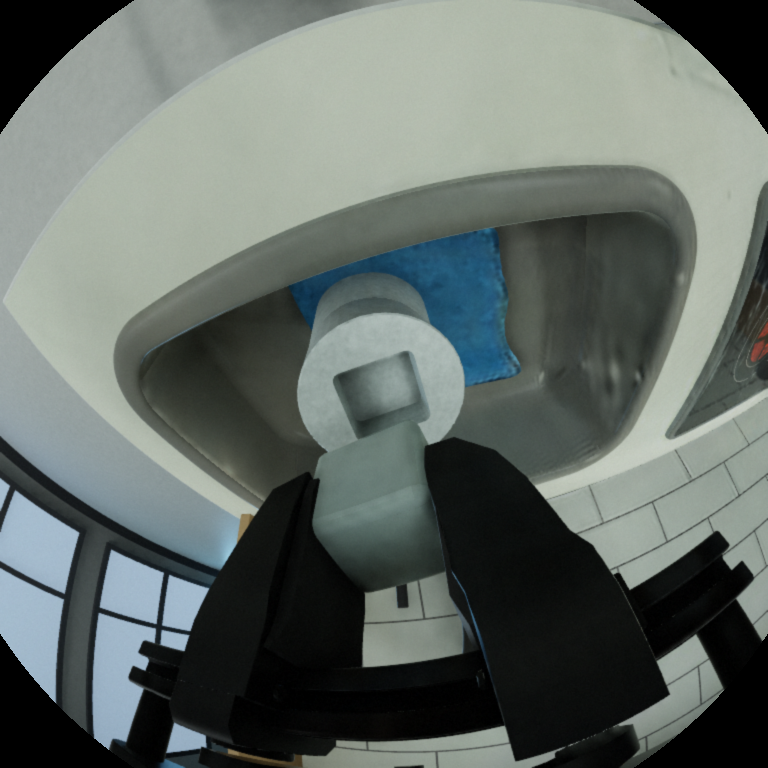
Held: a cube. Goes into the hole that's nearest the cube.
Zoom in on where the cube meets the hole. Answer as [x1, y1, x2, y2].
[180, 210, 530, 560]
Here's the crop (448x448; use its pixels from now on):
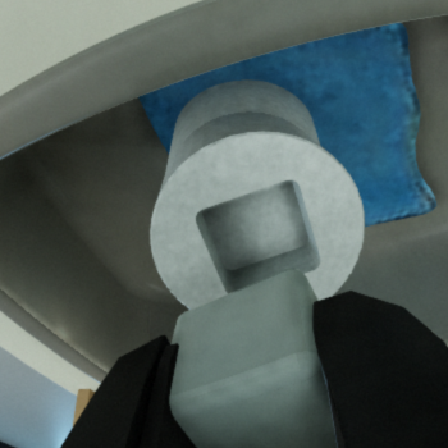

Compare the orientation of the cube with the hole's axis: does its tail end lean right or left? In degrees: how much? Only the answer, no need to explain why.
6.5° left

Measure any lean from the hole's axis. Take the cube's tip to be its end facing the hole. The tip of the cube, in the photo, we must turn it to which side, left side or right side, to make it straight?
left

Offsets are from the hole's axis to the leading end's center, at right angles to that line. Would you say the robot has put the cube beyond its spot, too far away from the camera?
Yes

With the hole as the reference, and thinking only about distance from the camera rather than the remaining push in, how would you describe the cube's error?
Further from the camera than the target

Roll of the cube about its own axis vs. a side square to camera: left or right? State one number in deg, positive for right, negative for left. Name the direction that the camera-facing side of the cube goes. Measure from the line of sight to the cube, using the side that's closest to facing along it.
-25.1

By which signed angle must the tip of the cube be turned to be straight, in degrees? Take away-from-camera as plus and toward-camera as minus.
-1.8°

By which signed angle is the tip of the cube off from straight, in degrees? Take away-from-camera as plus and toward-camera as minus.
+1.8°

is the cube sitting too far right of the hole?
no

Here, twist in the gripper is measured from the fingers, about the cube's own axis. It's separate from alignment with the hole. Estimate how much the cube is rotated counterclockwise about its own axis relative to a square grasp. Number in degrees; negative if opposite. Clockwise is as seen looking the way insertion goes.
7.6

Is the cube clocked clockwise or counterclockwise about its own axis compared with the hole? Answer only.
counterclockwise

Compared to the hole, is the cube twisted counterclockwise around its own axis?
yes
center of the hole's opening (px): [261, 241]
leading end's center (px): [264, 336]
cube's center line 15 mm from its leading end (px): [266, 395]
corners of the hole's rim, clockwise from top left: [192, 213], [296, 176], [322, 267], [229, 299]
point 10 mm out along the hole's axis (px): [266, 260]
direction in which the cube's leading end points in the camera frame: [-0.01, -0.39, 0.92]
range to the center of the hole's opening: 10.5 cm
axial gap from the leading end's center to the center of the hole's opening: 35.3 mm
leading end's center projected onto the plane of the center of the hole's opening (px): [246, 250]
